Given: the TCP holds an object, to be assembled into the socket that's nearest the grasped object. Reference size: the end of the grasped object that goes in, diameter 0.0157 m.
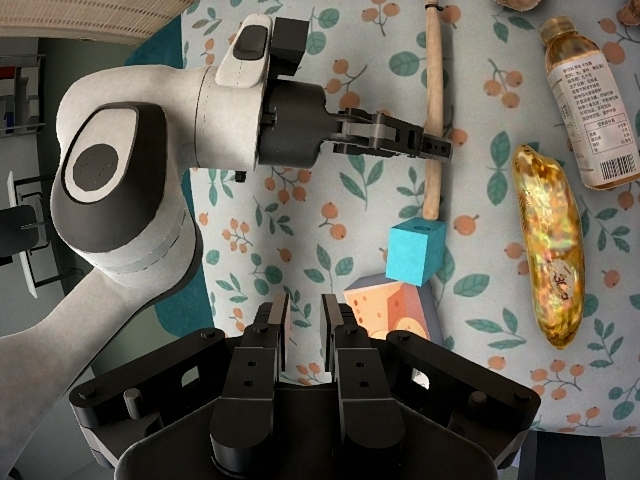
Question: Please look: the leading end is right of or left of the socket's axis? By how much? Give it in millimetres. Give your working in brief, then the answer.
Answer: Leading end at [430, 220], socket at [422, 228]
Gap along the axis ≈ 9.0 mm
Pushed straight in, it lands at [429, 228]
Its miss has a component of 7.1 px right
Scale that way ≈ 0.98 px/mm
Offset = 7.1 / 0.98 = 7.2 mm
So: Right, 7.2 mm
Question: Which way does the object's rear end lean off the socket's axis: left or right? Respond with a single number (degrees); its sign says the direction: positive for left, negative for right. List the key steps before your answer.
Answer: Leading end at [430, 220]
50 mm back along its center line: [433, 170]
If it were straight, that would be at [434, 170]
The difference has a component of 1.1 px left
At about 1.02 px/mm, that's 1.1 / 1.02 = 1.1 mm
Its rear end leans asin(1.1 / 50) = 1° that way, so its leading end points right
So: 1
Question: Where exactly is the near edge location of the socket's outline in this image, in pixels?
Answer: [421, 230]
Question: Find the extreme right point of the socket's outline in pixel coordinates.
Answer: [430, 229]
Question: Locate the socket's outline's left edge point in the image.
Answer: [413, 227]
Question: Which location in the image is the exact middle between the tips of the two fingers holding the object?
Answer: [438, 149]
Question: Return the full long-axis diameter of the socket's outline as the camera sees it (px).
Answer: 17 px
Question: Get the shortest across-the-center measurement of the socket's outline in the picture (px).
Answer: 4 px
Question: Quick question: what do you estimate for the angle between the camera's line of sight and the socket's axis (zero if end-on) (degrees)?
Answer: 77 degrees
